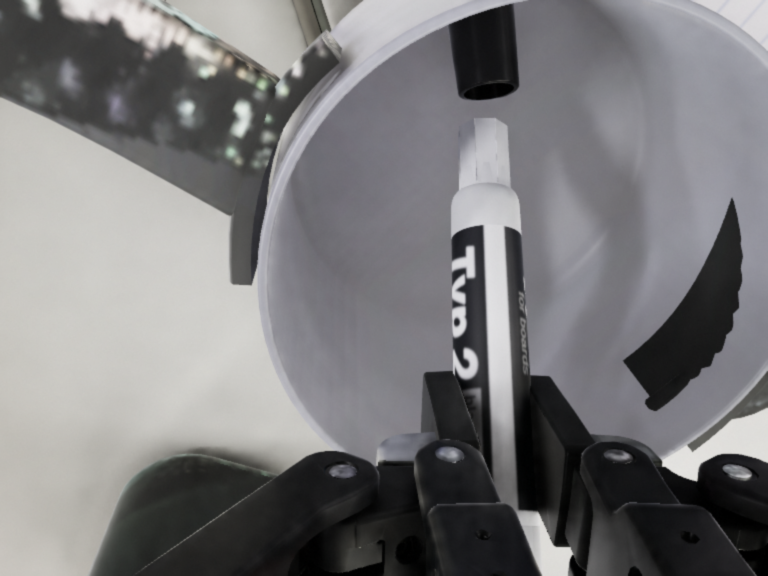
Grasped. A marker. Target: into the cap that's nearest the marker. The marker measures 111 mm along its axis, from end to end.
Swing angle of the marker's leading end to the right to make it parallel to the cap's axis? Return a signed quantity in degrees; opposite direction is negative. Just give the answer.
-3
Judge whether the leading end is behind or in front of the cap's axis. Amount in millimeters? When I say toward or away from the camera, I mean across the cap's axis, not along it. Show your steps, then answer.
Leading end at x=482, y=131, cap at x=488, y=91
Gap along the axis ≈ 11.3 mm
Pushed straight in, it lands at x=477, y=88
Its miss has a component of 4.8 px toward the viewer
Scale that way ≈ 1.19 px/mm
Offset = 4.8 / 1.19 = 4.0 mm
Answer: in front, 4.0 mm
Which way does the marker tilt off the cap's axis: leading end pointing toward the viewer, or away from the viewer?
away
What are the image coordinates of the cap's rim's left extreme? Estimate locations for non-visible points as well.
x=463, y=95
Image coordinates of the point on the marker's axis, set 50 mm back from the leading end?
x=489, y=316
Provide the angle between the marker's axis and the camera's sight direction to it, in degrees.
58°
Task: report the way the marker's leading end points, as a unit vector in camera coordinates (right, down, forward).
[0.01, -0.94, 0.34]
